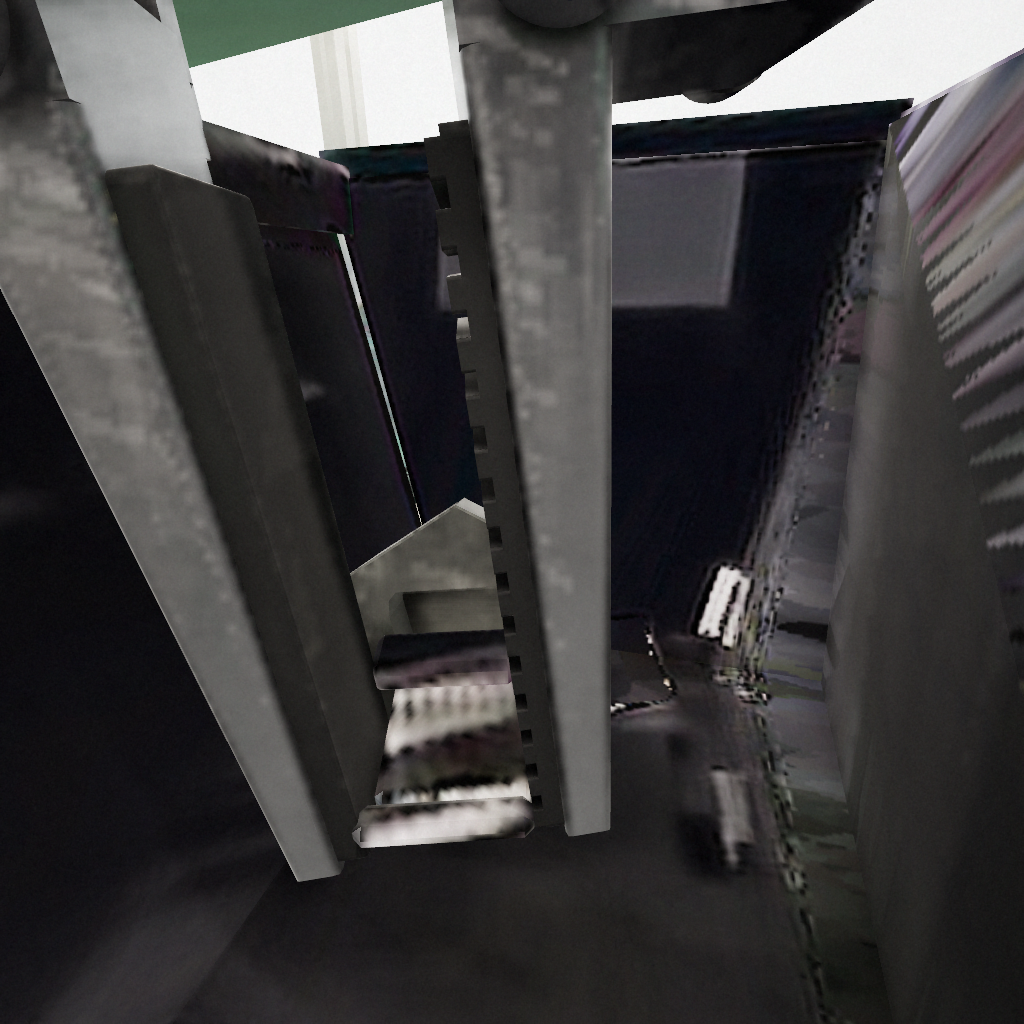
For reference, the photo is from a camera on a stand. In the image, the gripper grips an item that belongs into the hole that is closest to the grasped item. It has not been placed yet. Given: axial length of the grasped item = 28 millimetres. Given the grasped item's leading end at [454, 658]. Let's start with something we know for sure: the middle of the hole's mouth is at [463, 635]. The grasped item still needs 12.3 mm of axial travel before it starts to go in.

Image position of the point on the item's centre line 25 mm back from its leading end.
[442, 819]
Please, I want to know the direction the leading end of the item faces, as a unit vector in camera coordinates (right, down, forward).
[-0.03, -0.45, 0.89]
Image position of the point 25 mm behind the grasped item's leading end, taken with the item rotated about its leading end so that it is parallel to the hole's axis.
[441, 733]
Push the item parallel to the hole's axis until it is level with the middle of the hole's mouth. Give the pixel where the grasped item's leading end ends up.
[459, 635]
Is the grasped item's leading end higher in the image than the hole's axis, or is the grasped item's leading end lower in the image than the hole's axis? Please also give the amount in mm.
0.0 mm
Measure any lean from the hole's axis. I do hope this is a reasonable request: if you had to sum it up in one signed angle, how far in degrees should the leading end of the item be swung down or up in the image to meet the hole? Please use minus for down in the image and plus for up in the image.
-24°
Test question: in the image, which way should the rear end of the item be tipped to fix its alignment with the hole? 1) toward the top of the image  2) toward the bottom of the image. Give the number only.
1
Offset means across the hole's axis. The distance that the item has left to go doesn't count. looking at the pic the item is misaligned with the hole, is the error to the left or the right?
to the left
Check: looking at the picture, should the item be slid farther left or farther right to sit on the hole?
Farther right
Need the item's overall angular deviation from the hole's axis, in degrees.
24°
